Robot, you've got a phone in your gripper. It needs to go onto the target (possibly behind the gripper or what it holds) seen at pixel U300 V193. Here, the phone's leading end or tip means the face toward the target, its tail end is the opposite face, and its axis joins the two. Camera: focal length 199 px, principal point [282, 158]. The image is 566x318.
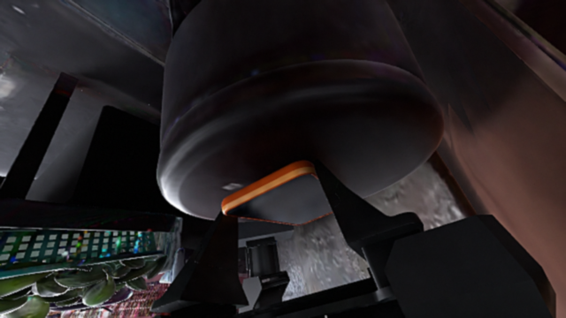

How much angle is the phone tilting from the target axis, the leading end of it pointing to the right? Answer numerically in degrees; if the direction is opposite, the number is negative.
-7
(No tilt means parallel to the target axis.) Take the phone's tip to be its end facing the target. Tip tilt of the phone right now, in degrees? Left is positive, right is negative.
+7°
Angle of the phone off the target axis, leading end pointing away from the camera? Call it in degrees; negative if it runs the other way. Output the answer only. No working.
1
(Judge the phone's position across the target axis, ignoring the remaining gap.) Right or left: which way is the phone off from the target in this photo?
It's off to the left.
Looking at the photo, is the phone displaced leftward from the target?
Yes
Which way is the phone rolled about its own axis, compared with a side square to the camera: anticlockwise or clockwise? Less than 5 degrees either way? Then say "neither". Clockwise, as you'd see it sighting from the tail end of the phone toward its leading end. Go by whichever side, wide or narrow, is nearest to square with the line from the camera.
Anticlockwise
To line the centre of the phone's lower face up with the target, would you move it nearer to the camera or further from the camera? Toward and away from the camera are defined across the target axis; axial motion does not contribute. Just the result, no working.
Further
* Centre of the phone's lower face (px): [299, 198]
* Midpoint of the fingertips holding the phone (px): [272, 183]
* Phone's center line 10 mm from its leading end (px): [302, 207]
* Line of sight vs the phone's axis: 73 degrees
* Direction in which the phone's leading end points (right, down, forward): [-0.28, -0.83, 0.48]
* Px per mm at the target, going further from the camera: 0.3
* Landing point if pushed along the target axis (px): [297, 188]
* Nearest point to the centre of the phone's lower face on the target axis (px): [302, 202]
